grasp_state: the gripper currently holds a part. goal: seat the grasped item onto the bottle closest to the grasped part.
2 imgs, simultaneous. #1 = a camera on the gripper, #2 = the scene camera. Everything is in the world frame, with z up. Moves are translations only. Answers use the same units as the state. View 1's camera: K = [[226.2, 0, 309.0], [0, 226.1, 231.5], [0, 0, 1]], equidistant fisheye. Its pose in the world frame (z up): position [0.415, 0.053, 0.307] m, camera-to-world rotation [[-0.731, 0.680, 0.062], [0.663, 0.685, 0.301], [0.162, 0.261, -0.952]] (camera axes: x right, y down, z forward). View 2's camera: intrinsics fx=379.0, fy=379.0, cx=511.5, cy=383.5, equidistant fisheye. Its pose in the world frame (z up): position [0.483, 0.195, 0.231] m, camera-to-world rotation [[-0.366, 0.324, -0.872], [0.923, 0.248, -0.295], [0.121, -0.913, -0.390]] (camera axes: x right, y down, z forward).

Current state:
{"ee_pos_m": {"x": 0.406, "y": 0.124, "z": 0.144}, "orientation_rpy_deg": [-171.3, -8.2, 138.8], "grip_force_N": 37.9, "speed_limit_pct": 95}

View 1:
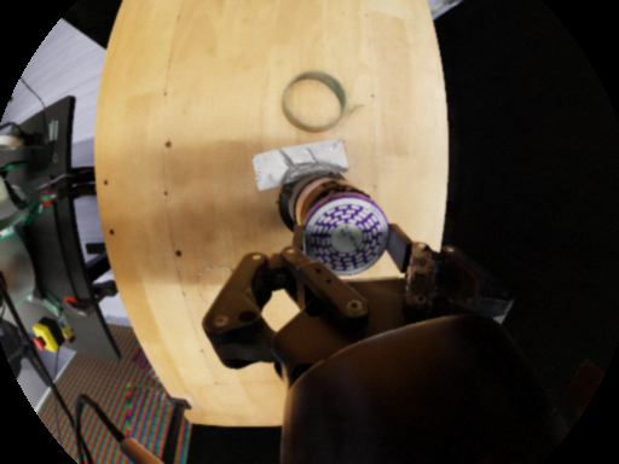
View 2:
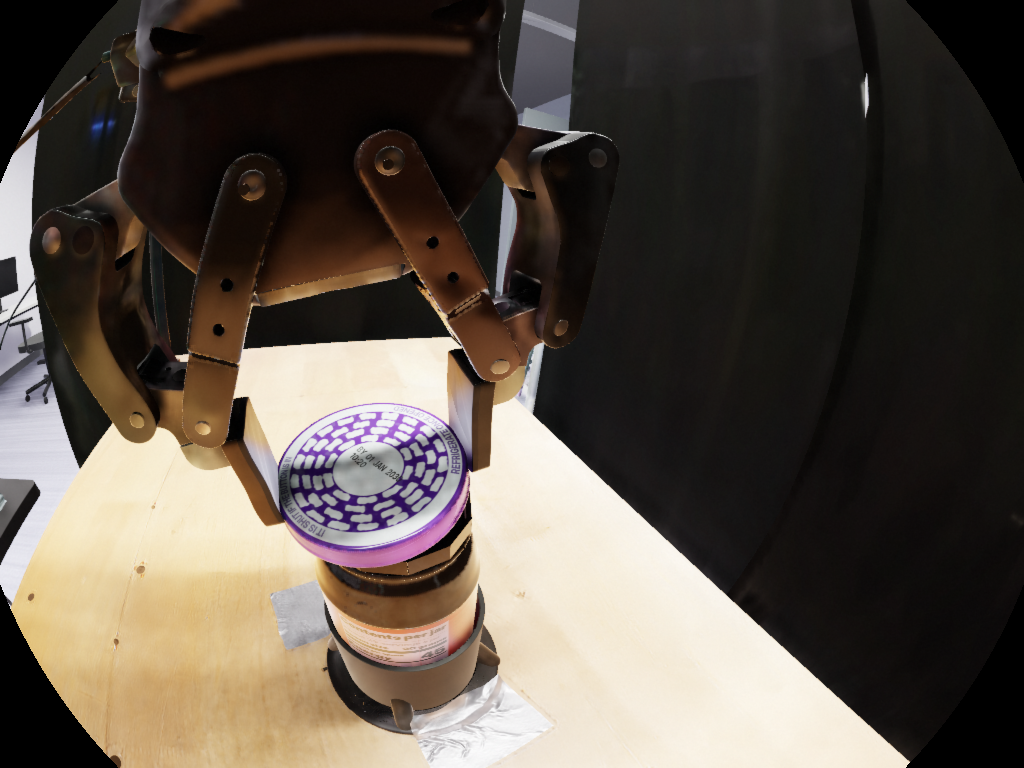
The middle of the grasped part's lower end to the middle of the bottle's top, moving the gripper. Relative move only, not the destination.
{"x": -0.008, "y": 0.002, "z": -0.013}

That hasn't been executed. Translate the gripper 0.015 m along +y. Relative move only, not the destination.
{"x": 0.000, "y": 0.015, "z": 0.000}
